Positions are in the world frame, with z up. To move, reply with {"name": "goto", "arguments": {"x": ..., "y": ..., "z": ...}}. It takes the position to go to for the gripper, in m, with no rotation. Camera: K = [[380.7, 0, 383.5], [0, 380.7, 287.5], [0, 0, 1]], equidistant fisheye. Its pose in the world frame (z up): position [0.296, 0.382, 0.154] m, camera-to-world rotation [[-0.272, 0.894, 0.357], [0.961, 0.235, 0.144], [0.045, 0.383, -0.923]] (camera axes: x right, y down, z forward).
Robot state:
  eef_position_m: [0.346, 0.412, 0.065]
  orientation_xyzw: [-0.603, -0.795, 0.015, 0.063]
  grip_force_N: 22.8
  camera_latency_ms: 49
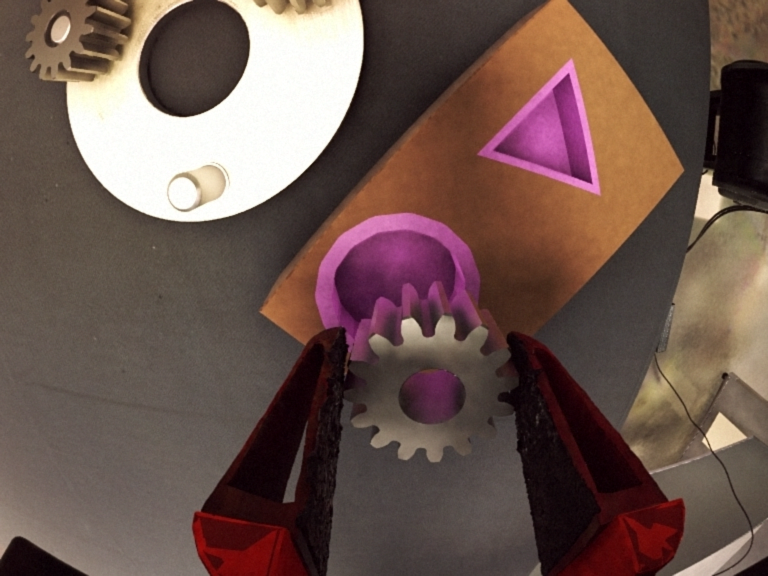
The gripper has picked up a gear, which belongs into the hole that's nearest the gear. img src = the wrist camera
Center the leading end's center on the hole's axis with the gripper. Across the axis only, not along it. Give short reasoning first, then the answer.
Now at [0.346, 0.412, 0.065]
Move by [-0.005, -0.008, 0.000]
x: 0.346 - 0.005 = 0.341
y: 0.412 - 0.008 = 0.404
z: 0.065 + 0.000 = 0.065
=> {"name": "goto", "arguments": {"x": 0.341, "y": 0.404, "z": 0.065}}

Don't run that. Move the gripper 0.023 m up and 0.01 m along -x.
{"name": "goto", "arguments": {"x": 0.336, "y": 0.412, "z": 0.088}}
